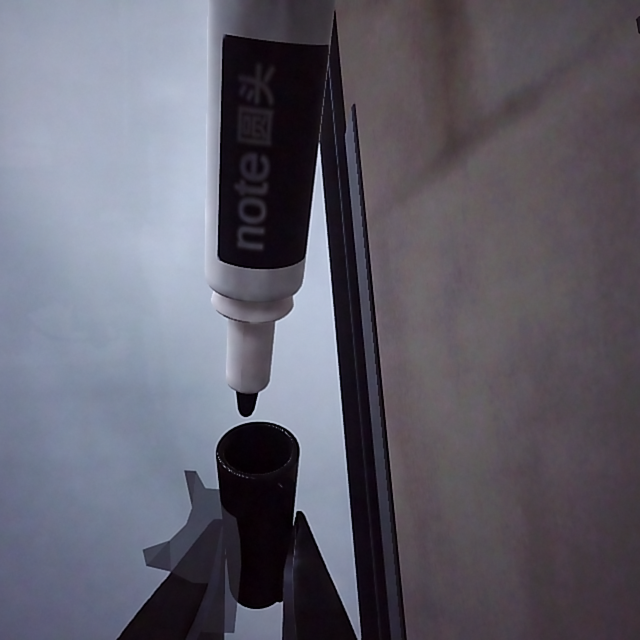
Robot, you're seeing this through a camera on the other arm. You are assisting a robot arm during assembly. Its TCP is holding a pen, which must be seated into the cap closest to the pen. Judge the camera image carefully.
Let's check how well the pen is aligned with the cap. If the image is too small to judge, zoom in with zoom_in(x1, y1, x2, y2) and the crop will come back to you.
zoom_in(150, 270, 440, 560)
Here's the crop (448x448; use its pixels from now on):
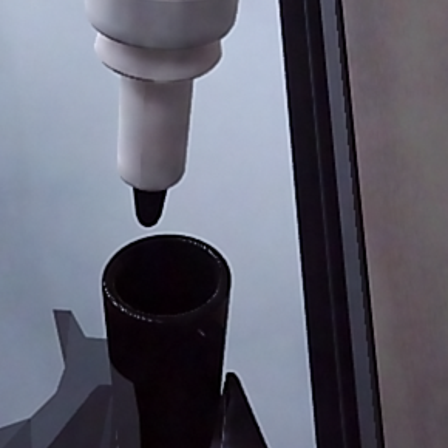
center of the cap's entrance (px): [167, 274]
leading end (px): [147, 225]
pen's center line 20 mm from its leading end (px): [157, 73]
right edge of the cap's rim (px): [220, 273]
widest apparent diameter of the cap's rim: 106 px
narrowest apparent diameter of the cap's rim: 73 px
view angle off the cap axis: 47 degrees
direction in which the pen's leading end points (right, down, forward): [-0.11, 0.86, 0.50]
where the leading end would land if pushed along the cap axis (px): [148, 245]
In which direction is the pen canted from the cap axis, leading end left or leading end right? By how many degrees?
left, 3 degrees
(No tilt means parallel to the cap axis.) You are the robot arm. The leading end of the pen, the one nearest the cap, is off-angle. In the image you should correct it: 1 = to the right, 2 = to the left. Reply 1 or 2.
1
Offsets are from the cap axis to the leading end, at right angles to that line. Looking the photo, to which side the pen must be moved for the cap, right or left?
Right
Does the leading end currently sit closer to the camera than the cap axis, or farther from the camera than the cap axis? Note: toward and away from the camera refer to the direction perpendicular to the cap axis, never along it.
farther
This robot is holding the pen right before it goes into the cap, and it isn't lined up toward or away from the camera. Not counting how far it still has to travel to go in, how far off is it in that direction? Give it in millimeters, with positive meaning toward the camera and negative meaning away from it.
-4.9 mm
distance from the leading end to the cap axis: 0.54 cm
